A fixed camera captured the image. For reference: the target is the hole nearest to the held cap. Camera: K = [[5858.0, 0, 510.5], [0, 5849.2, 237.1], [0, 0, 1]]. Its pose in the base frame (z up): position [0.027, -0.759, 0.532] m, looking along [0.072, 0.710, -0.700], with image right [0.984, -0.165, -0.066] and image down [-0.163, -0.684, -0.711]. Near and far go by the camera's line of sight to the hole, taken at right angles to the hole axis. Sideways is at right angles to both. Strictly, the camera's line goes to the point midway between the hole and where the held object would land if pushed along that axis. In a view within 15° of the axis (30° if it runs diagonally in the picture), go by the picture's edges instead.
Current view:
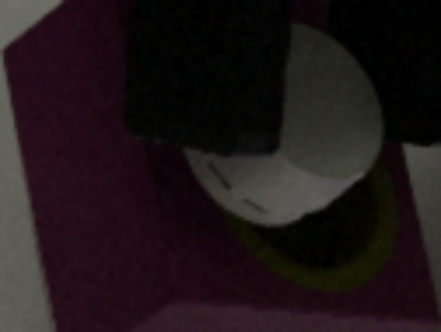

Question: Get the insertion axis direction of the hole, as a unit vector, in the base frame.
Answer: [-0.60, 0.31, -0.74]
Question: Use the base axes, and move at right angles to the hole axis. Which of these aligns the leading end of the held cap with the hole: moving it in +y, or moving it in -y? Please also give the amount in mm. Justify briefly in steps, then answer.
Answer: Move down in the image ≈ 7.3 mm, along [0.46, -0.62, -0.63]
Move away from the camera ≈ 9.0 mm, along [0.66, 0.72, -0.24]
y: 7.3 × -0.62 + 9.0 × 0.72 = 2.0 mm
=> +y, 2.0 mm
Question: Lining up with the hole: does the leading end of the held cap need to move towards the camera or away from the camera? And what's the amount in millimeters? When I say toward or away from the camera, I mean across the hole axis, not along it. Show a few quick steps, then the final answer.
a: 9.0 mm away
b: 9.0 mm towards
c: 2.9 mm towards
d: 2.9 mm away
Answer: Leading end at (248, 149), hole at (302, 184)
Gap along the axis ≈ 5.3 mm
Pushed straight in, it lands at (224, 167)
Its miss has a component of 52.7 px towards the camera
Scale that way ≈ 5.84 px/mm
Offset = 52.7 / 5.84 = 9.0 mm
=> a
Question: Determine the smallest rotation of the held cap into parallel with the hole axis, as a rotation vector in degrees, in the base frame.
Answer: [1, -1, -1]
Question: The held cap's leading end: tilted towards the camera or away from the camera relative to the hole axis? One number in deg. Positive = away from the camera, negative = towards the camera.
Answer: -2
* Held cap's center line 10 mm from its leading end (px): (296, 112)
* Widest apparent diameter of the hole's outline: 188 px
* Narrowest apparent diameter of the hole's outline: 133 px
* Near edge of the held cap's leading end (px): (200, 184)
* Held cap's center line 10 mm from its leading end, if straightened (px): (295, 114)
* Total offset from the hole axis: 11.6 mm
